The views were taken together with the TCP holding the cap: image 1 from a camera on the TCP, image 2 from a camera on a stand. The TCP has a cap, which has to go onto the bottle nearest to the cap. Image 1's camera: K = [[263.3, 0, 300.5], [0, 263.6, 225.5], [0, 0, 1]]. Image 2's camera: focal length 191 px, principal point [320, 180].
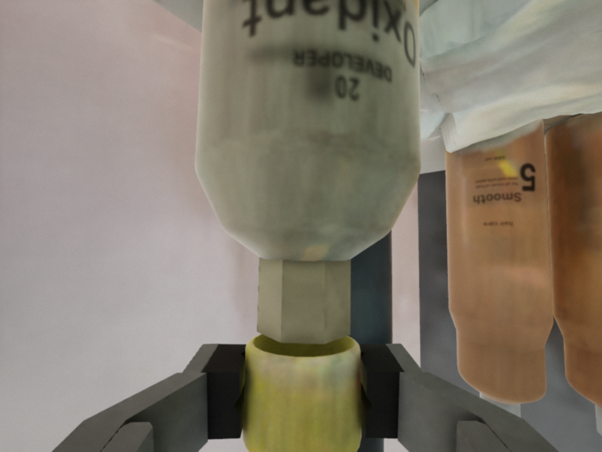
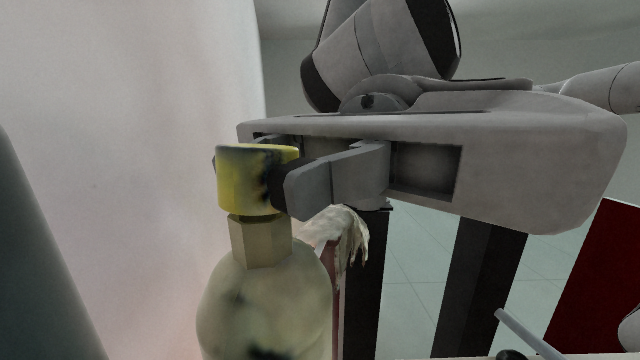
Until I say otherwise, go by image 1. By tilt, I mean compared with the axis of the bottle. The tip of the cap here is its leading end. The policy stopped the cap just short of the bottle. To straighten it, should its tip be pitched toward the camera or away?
Its tip should be pitched toward the camera.
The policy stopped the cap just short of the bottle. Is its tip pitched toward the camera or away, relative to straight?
Its tip is pitched away from the camera.
